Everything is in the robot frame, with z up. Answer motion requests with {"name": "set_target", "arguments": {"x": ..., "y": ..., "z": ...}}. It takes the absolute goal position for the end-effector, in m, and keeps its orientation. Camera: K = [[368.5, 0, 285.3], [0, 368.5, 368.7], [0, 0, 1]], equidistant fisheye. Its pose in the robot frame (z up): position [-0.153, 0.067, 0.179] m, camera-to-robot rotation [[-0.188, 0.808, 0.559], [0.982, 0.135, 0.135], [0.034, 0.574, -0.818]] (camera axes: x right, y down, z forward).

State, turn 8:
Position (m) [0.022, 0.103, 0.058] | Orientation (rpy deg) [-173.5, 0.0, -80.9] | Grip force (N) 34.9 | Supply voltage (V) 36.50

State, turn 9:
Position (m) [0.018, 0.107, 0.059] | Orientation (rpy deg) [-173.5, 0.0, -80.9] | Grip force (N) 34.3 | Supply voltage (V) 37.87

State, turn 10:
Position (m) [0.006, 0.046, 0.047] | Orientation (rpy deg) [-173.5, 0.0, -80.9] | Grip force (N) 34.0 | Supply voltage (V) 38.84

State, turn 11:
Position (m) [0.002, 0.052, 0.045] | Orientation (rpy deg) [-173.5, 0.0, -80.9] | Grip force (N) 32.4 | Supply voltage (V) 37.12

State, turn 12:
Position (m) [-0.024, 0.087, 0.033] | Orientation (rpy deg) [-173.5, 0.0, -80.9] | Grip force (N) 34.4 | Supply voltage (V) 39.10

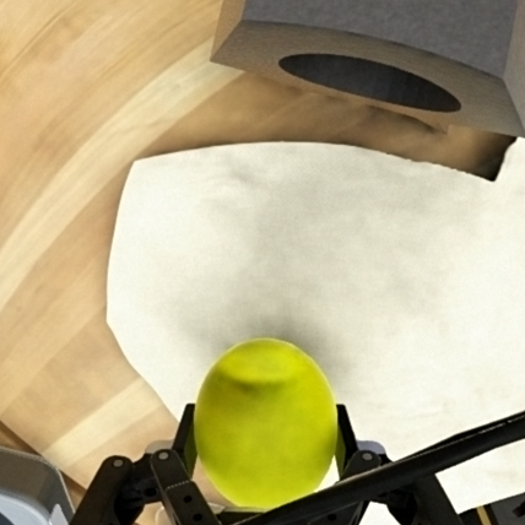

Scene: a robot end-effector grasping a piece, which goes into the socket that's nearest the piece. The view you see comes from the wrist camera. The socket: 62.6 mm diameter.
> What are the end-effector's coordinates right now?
[-0.024, 0.087, 0.033]
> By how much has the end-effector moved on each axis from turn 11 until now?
[-0.026, 0.035, -0.012]
